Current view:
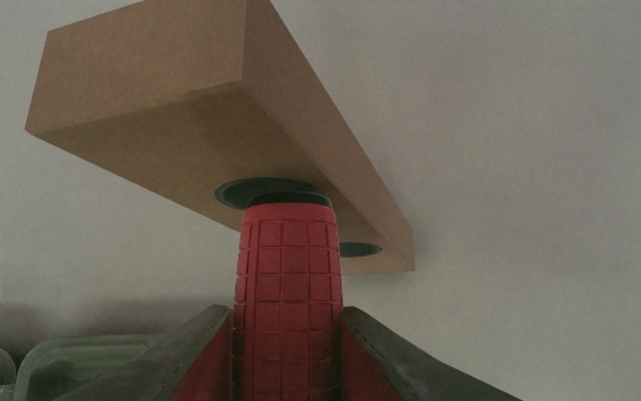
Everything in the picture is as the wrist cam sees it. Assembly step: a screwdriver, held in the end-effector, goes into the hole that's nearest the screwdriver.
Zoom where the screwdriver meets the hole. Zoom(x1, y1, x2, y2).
zoom(60, 31, 430, 401)
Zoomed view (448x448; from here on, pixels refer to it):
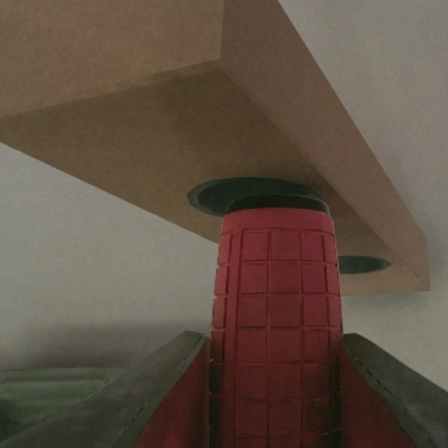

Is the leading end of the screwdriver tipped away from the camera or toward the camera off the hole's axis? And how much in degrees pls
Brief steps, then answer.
If it were straight, the screwdriver would be seen about 70° from end-on
It's seen about 78° from end-on
Its rear end leans 78 - 70 = 8° away from the camera, so its leading end points toward the camera
So: toward, 8 degrees

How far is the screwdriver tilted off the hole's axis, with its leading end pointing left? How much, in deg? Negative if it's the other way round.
1

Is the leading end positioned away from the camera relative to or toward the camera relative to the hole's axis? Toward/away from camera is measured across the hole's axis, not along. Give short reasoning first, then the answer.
Leading end at (278, 198), hole at (255, 201)
Gap along the axis ≈ 2.9 mm
Pushed straight in, it lands at (278, 183)
Its miss has a component of 19.2 px toward the camera
Scale that way ≈ 1.84 px/mm
Offset = 19.2 / 1.84 = 10.4 mm
So: toward

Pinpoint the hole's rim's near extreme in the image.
(254, 180)

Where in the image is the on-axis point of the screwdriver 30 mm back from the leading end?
(277, 377)

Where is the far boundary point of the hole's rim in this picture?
(256, 218)

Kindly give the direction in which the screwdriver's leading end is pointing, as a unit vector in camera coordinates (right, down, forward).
[-0.01, -0.98, 0.20]

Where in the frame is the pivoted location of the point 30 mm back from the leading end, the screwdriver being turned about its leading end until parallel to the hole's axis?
(274, 378)

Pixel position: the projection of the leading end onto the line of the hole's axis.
(255, 216)

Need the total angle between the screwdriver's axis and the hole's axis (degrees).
7 degrees
